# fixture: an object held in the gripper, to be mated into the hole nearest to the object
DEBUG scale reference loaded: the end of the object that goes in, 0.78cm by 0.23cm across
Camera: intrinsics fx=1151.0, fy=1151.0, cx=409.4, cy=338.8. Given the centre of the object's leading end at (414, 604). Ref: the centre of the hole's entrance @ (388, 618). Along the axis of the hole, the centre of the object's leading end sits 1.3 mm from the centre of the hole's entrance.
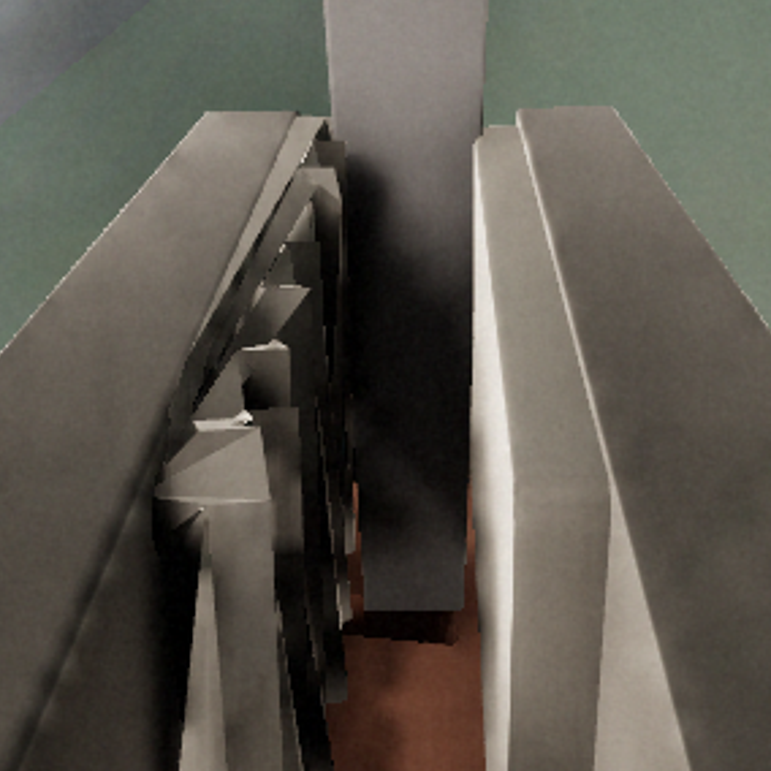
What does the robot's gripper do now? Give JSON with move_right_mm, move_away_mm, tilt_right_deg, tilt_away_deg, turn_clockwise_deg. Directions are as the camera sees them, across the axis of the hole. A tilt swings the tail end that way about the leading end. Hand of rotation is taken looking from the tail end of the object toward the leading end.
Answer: {"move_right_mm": -1.5, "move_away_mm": -0.6, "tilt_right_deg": 14, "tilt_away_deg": -12, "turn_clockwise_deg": -8}
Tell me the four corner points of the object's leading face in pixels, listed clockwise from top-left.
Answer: (364, 597), (463, 597), (464, 611), (363, 611)
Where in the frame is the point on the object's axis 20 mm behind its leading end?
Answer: (412, 328)
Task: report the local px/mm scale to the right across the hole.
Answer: 14.1
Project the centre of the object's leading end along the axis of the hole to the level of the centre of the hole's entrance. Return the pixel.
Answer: (410, 618)
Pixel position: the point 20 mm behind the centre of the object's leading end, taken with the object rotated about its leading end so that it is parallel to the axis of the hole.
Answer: (481, 357)
